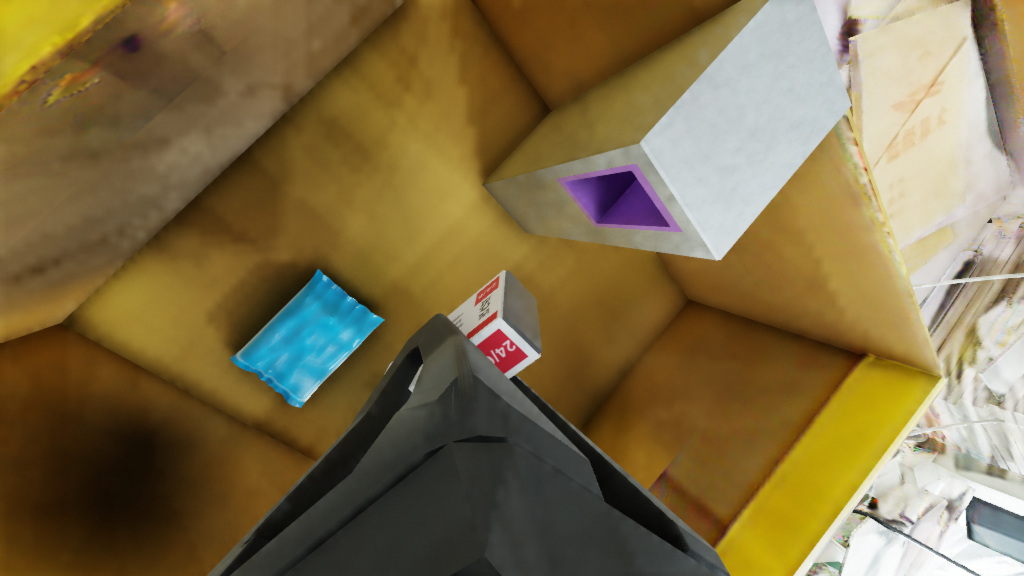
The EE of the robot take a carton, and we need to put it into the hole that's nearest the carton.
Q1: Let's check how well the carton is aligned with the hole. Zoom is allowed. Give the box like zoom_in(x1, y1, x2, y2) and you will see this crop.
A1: zoom_in(370, 126, 820, 576)
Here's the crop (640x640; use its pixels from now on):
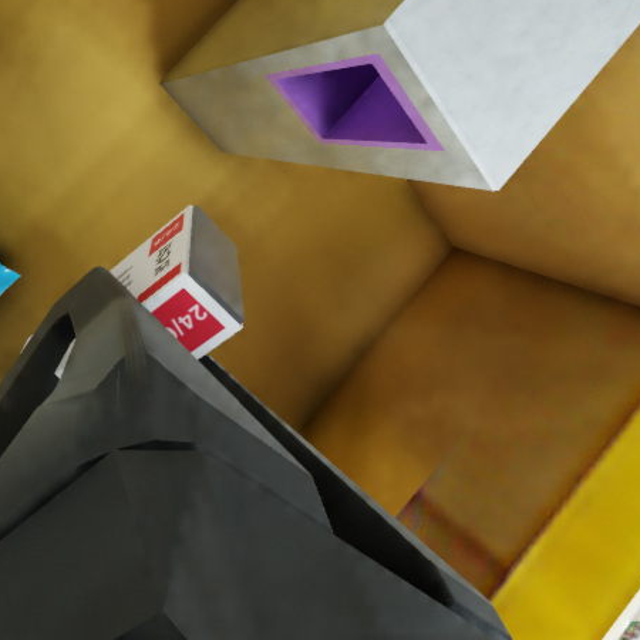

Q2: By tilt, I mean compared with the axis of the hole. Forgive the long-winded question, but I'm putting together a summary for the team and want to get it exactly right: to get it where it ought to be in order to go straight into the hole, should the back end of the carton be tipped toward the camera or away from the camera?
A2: Toward

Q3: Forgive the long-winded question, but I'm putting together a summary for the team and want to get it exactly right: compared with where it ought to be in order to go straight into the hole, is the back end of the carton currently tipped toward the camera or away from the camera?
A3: Away

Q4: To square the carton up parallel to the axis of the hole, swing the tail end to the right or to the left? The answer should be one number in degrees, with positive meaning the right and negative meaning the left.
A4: 10

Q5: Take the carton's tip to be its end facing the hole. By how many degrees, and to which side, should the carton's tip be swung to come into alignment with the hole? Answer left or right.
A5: 10 degrees, left

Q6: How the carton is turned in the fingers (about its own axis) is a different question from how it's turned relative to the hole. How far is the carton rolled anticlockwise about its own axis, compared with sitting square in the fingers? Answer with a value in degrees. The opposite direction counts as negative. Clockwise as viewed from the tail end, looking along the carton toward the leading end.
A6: 8

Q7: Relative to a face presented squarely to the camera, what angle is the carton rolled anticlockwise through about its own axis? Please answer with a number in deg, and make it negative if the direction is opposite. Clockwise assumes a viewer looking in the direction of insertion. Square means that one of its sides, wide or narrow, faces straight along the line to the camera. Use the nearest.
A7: -23

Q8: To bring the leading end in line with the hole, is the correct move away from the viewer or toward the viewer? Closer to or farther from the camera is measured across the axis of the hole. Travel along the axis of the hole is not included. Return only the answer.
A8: toward

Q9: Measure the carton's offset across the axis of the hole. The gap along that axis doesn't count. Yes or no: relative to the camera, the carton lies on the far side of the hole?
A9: Yes
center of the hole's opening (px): (342, 107)
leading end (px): (218, 256)
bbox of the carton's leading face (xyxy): [189, 200, 248, 324]
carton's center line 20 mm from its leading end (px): (142, 314)
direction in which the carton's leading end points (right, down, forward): [0.75, -0.60, -0.29]
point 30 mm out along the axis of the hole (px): (233, 229)
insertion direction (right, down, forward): [0.67, -0.74, 0.09]
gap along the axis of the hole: 35 mm
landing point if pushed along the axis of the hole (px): (337, 123)
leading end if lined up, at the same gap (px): (214, 249)
